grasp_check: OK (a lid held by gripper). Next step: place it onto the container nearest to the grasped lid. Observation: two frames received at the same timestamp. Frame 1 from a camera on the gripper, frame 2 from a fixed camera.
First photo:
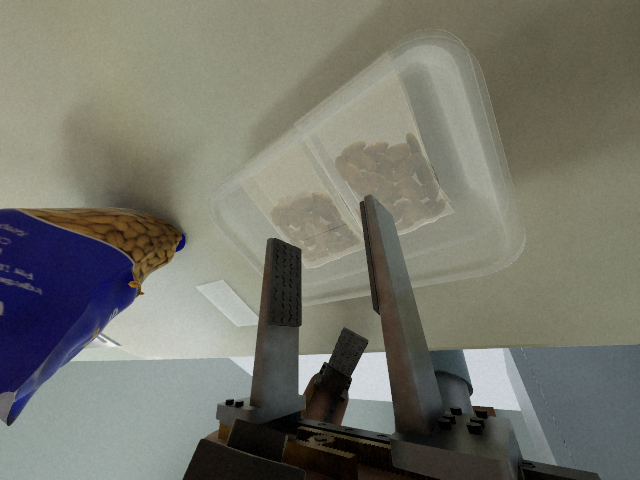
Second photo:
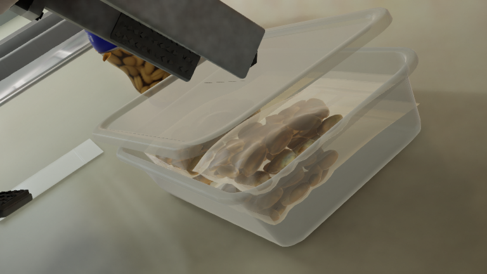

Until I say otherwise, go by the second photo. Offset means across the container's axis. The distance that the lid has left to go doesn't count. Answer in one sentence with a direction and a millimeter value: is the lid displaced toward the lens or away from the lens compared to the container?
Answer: It is displaced 2.1 mm away from the lens.

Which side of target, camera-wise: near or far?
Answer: Far.

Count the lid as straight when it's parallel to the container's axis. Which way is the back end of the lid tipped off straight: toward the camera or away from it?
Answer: The back end is tipped away from the camera.
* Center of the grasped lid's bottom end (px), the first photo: (336, 226)
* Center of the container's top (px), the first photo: (342, 207)
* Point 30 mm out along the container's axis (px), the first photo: (334, 234)
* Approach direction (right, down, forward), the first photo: [0.23, -0.61, 0.76]
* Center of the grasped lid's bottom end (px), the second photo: (223, 84)
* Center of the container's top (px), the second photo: (245, 106)
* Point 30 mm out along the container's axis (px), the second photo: (217, 57)
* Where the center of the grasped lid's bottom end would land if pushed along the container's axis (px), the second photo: (237, 109)
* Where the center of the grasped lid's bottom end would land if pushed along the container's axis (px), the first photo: (340, 213)
